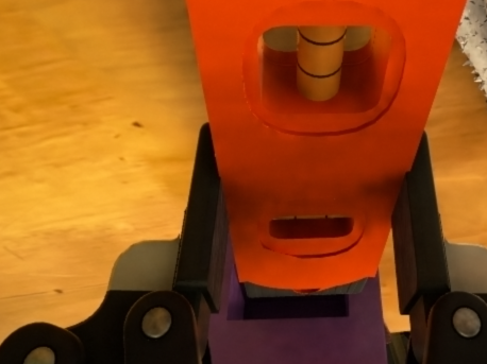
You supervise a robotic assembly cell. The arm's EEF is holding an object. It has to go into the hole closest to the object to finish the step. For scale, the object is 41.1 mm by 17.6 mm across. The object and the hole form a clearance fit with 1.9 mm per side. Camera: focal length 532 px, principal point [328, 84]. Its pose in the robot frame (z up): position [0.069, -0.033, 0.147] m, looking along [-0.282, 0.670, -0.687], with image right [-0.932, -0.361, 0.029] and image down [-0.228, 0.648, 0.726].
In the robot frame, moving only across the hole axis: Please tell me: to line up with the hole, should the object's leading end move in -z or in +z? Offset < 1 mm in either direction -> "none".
-z
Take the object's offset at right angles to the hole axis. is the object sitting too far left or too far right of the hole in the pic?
too far right
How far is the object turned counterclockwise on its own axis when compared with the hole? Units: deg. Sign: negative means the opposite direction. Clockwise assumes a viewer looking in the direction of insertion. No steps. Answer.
2
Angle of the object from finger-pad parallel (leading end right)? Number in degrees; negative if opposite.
0
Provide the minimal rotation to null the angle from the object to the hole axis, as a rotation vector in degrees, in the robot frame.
[3, 1, 4]
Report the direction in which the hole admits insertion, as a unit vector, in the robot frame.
[-0.37, 0.93, 0.00]
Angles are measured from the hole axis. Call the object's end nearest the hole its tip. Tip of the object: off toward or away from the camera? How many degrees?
Away, 3°
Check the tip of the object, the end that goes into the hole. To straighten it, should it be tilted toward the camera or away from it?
Toward the camera
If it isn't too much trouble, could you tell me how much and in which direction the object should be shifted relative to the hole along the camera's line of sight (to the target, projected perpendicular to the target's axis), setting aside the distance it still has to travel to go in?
5.2 mm away from the camera
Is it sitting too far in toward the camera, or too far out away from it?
Too far in toward the camera
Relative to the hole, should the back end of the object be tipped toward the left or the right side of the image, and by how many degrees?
Toward the left side, 3 degrees
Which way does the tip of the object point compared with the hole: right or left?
Left
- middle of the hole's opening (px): [289, 289]
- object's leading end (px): [304, 284]
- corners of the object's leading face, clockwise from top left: [248, 274], [358, 270], [361, 294], [247, 299]
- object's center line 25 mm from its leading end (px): [306, 255]
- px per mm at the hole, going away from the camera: 2.6
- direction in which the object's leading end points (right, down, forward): [-0.06, 0.65, 0.76]
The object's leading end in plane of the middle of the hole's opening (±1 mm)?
no
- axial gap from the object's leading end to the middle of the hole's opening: 14.4 mm
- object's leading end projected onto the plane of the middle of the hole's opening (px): [306, 300]
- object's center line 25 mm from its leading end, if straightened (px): [301, 252]
